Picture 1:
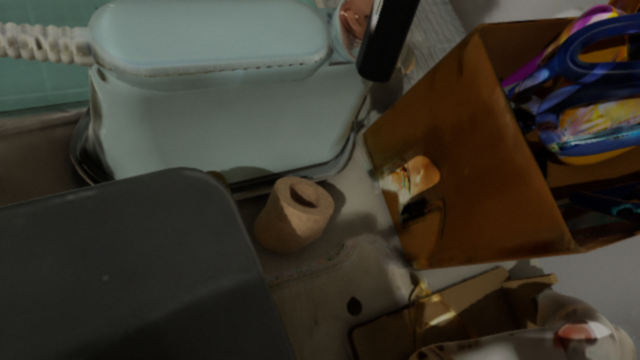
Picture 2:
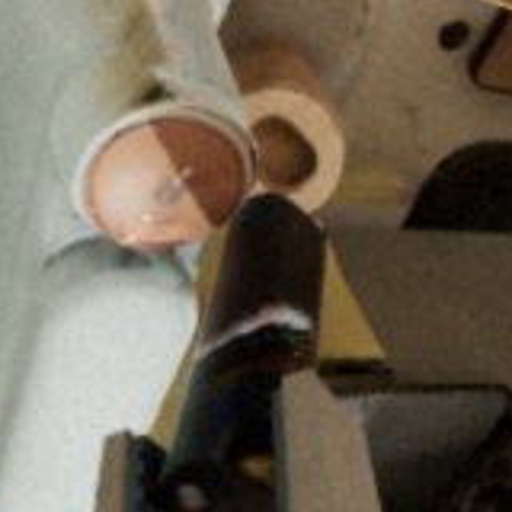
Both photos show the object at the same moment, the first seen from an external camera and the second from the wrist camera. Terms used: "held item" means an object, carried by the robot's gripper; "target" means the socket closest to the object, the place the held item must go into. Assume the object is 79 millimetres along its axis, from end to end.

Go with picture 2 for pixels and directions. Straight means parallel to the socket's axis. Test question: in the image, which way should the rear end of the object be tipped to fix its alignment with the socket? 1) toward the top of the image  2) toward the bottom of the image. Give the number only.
1

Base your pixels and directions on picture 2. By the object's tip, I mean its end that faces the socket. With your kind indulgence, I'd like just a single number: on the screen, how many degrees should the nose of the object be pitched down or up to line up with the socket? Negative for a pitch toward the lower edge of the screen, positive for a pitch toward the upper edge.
-15°

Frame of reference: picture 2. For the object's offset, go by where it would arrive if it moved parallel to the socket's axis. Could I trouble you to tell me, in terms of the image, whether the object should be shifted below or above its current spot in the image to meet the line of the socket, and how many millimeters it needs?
Above, 1.6 mm

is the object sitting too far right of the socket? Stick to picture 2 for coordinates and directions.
yes

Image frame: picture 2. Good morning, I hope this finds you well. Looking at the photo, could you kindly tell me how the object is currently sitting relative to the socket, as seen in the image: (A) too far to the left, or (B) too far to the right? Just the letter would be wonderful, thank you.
B

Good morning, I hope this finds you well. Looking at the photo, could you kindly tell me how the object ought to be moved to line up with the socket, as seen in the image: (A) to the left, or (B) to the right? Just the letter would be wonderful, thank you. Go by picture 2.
A
